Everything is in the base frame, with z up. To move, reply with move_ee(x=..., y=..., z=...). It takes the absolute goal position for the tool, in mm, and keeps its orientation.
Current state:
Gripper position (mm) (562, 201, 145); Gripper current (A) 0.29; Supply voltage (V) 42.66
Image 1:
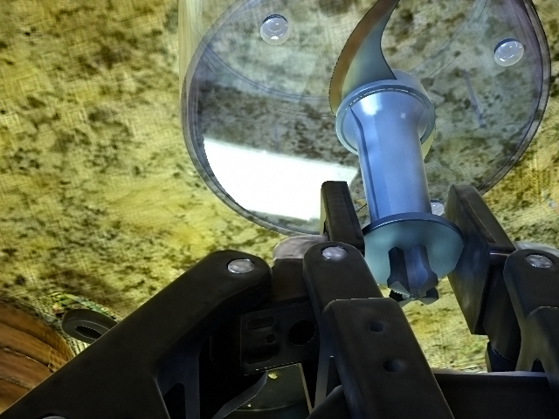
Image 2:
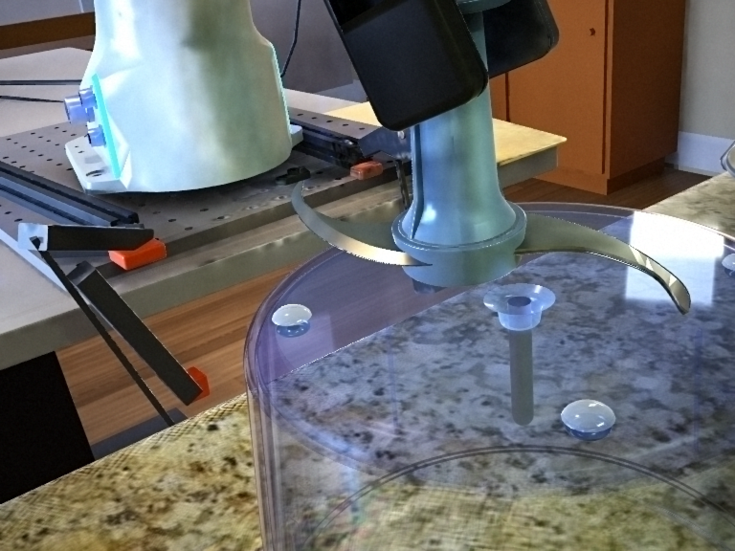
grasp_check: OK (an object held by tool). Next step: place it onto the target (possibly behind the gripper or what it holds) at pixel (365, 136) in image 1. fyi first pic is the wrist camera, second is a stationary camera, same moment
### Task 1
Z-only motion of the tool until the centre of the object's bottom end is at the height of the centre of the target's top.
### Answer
move_ee(x=562, y=201, z=142)
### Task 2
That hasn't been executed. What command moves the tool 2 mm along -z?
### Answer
move_ee(x=562, y=201, z=143)
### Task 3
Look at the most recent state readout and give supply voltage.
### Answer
42.66 V
